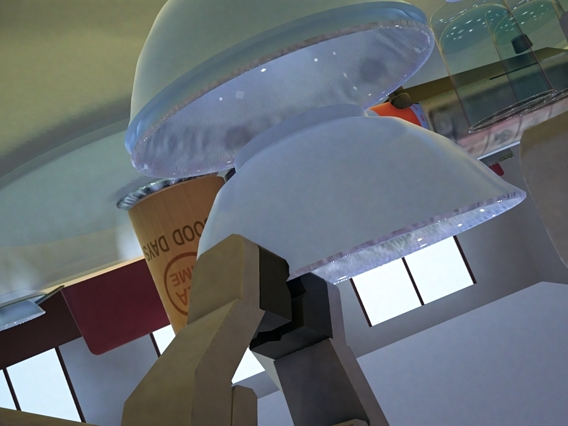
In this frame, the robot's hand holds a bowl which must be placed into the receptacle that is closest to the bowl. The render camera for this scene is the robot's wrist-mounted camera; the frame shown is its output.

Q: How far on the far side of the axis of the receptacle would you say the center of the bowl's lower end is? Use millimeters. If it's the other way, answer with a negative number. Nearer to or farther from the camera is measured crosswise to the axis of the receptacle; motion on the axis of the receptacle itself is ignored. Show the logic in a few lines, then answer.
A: Leading end at (300, 142), receptacle at (286, 116)
Gap along the axis ≈ 12.1 mm
Pushed straight in, it lands at (287, 111)
Its miss has a component of 4.2 px closer to the camera
Scale that way ≈ 0.72 px/mm
Offset = 4.2 / 0.72 = 5.8 mm
=> -5.8
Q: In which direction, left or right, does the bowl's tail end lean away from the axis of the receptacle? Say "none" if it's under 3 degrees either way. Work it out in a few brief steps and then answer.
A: Leading end at (300, 142)
30 mm back along its center line: (331, 220)
If it were straight, that would be at (333, 221)
The difference has a component of 1.0 px left
At about 2.93 px/mm, that's 1.0 / 2.93 = 0.3 mm
Its tail end leans asin(0.3 / 30) = 1° that way, so its leading end points right
=> none
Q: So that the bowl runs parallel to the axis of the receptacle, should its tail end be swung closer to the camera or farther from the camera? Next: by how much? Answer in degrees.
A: 8 degrees farther
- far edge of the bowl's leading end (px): (307, 161)
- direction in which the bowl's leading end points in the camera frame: [-0.35, -0.91, 0.21]
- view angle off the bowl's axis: 71 degrees
